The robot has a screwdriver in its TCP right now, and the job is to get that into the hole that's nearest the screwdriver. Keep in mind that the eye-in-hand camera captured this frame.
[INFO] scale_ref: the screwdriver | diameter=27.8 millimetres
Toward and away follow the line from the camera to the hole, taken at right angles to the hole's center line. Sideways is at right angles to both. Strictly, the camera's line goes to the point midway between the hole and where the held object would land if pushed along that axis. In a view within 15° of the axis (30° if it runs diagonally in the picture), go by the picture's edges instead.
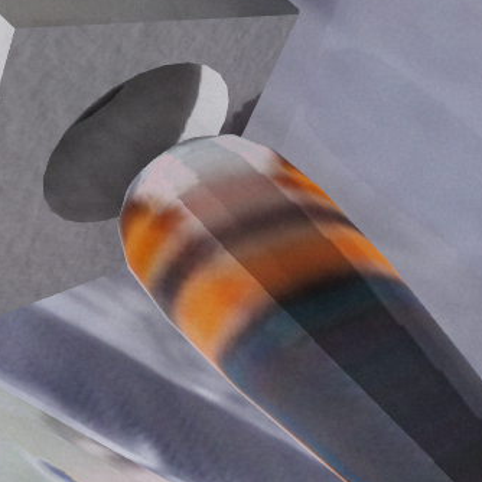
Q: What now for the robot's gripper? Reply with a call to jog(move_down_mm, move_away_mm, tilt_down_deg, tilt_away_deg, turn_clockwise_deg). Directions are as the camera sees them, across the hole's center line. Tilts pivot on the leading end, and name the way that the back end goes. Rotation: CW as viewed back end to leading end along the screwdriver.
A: jog(-0.1, 0.0, -3, -11, 0)
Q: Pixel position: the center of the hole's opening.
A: (144, 145)
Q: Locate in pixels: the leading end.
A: (163, 164)
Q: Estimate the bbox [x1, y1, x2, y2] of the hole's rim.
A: [43, 62, 228, 223]
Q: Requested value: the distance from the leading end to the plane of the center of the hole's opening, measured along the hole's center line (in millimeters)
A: 4 mm
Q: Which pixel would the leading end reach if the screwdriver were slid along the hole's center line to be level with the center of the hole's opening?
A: (143, 145)
